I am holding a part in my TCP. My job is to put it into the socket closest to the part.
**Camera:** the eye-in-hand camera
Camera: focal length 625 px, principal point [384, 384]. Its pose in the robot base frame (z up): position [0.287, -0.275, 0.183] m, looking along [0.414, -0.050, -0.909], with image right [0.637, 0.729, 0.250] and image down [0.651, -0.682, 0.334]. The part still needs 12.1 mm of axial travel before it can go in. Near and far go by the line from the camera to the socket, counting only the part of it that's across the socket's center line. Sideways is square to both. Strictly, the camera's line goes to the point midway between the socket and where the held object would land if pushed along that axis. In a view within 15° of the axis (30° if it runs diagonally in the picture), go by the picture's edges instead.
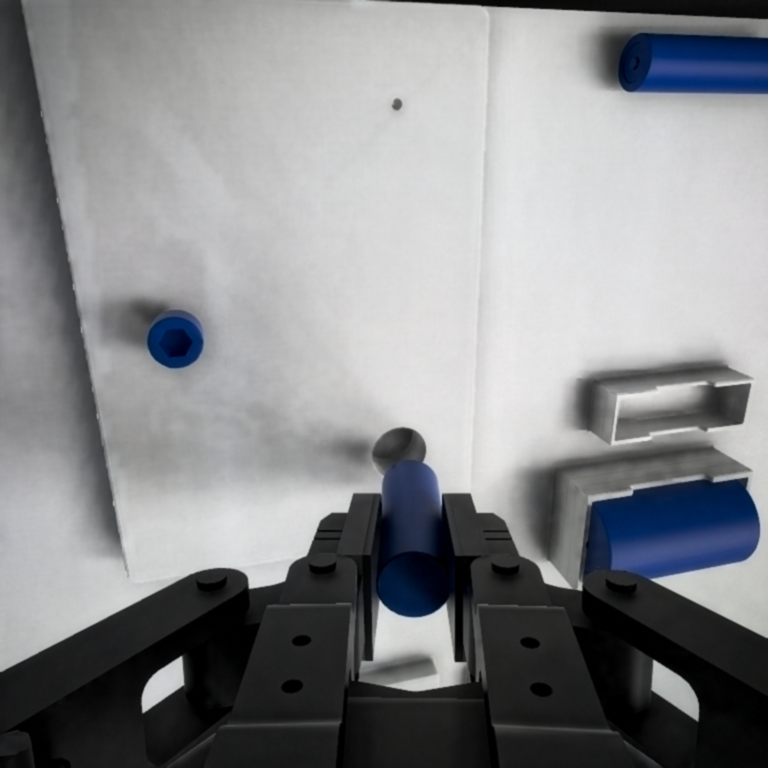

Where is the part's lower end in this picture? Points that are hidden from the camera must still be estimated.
[410, 485]
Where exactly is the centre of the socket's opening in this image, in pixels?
[399, 453]
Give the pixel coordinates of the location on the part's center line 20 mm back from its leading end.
[411, 519]
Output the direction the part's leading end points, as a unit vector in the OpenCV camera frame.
[0.03, -0.28, 0.96]
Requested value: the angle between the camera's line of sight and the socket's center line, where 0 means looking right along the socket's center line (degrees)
31
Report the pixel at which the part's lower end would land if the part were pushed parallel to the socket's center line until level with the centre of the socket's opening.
[398, 466]
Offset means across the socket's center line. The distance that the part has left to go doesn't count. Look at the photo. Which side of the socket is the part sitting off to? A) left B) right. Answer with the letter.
A
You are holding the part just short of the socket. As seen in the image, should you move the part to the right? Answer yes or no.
Yes
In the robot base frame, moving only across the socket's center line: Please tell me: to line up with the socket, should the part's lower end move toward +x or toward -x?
-x
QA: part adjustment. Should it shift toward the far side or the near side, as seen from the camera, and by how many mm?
Near side, 4 mm
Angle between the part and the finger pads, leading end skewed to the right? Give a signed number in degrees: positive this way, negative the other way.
-1
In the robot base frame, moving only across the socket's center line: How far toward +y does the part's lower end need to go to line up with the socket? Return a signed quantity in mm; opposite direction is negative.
3
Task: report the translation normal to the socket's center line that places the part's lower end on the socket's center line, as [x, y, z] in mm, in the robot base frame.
[-3.2, 2.9, 0.0]
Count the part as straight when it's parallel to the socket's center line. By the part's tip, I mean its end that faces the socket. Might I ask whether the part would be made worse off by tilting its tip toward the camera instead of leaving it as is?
No
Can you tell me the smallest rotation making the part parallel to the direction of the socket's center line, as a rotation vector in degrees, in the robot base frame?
[-9, 14, 0]
